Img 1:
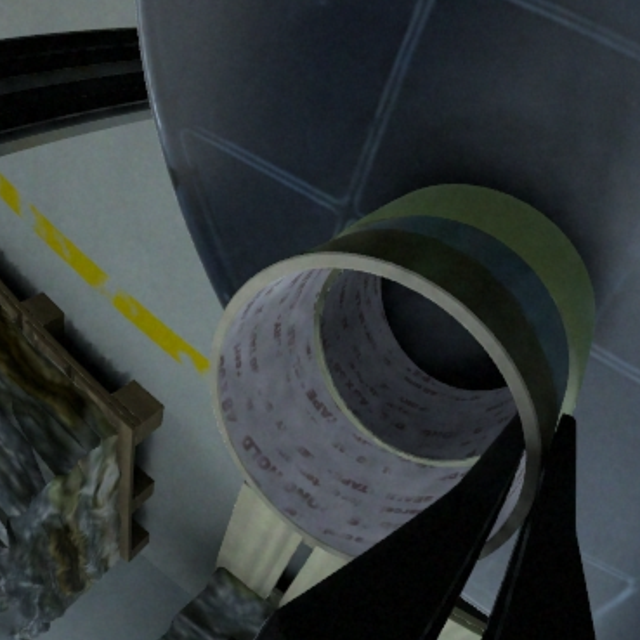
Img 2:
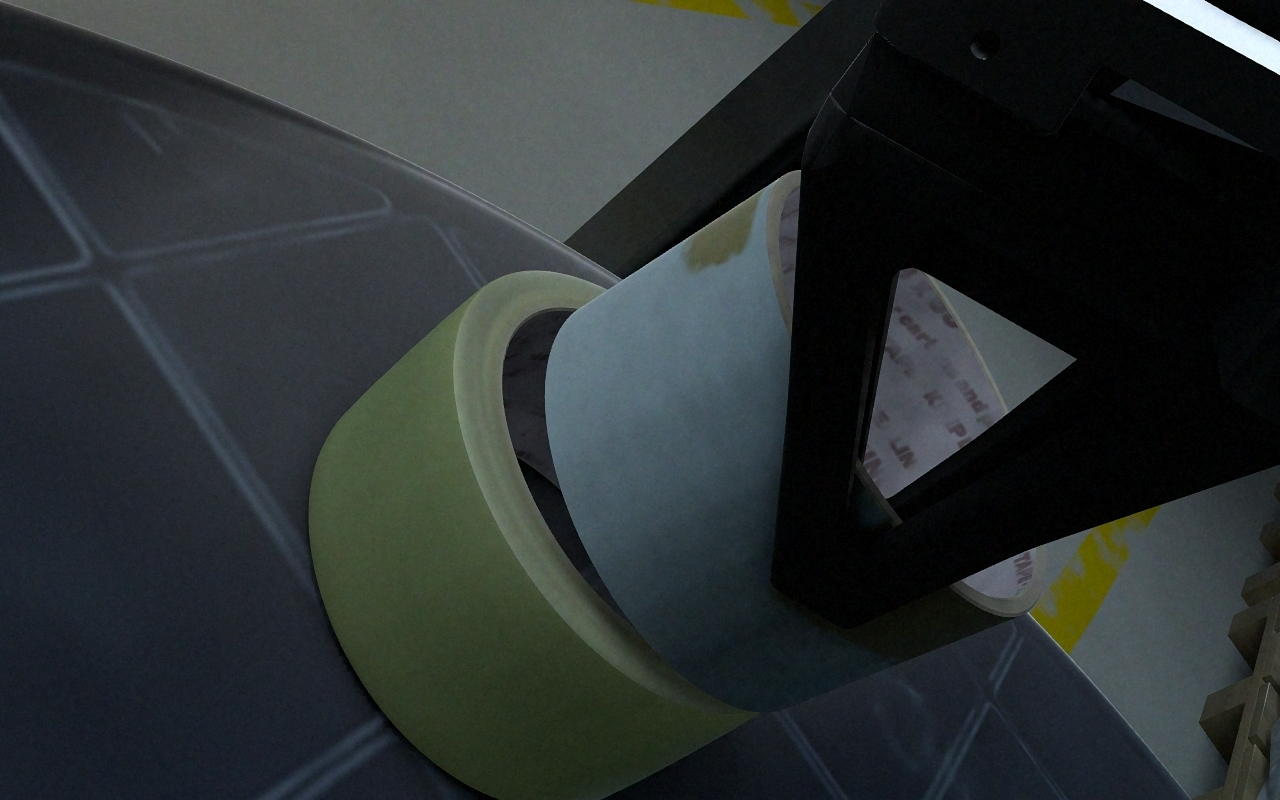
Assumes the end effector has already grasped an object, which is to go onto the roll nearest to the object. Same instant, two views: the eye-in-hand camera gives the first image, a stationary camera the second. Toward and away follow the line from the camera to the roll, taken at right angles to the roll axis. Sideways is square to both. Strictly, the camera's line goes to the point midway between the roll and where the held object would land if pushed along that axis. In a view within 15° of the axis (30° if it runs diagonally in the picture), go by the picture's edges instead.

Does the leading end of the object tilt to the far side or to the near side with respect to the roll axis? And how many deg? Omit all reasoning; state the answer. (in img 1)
6.0 degrees to the far side
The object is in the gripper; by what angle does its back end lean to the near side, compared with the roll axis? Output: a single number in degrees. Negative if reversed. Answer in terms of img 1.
6.0
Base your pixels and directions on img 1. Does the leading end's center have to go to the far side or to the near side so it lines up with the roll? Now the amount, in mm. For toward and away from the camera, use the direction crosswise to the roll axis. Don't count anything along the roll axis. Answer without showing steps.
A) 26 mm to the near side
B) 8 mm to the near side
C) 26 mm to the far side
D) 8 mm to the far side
D
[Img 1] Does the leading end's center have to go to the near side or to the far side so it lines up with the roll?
Far side
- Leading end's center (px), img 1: [427, 356]
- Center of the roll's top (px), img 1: [423, 366]
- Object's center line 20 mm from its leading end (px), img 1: [401, 384]
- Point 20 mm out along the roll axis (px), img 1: [397, 400]
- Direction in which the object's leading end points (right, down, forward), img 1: [0.35, -0.27, 0.90]
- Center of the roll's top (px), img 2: [656, 474]
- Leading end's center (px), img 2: [699, 495]
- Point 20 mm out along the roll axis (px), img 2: [730, 421]
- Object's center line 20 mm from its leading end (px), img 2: [783, 452]
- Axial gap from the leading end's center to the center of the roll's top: 5 mm
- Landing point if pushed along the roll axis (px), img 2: [680, 509]
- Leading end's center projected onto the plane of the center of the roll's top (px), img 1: [433, 348]
